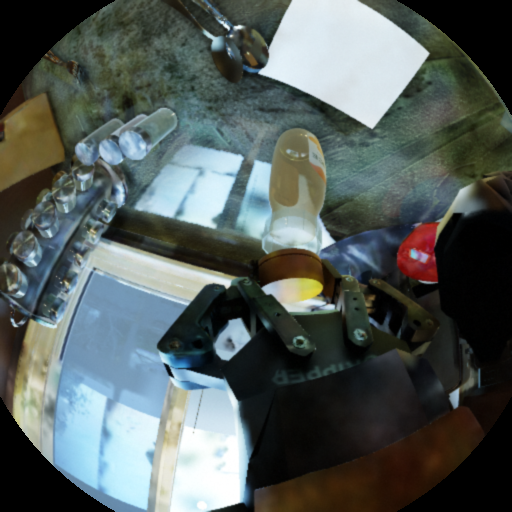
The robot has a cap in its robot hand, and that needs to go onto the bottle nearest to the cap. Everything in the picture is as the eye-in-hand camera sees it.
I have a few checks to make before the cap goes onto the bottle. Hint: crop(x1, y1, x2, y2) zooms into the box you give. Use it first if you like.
crop(250, 200, 370, 320)
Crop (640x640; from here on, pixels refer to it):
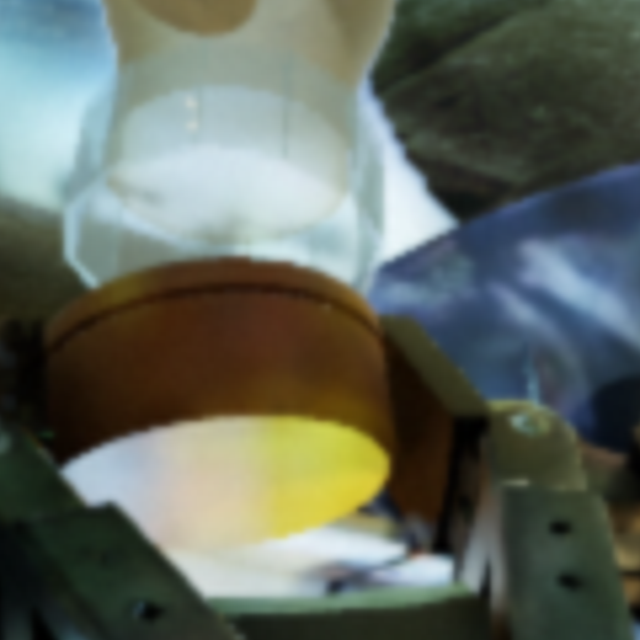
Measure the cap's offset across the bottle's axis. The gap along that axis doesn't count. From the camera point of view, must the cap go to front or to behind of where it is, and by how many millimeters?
To front, 15.8 mm
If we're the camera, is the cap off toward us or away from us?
away from us
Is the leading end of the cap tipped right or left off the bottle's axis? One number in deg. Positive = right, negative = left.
-9.9
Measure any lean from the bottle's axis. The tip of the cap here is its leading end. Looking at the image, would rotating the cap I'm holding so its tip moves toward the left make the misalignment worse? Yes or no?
Yes
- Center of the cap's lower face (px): (207, 353)
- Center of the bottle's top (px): (222, 253)
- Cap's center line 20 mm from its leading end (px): (218, 470)
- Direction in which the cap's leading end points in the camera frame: [0.00, -0.83, 0.56]
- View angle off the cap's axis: 59.3°
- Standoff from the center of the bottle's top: 7.8 mm
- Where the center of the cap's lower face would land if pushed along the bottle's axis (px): (211, 311)
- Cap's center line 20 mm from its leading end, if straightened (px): (195, 470)
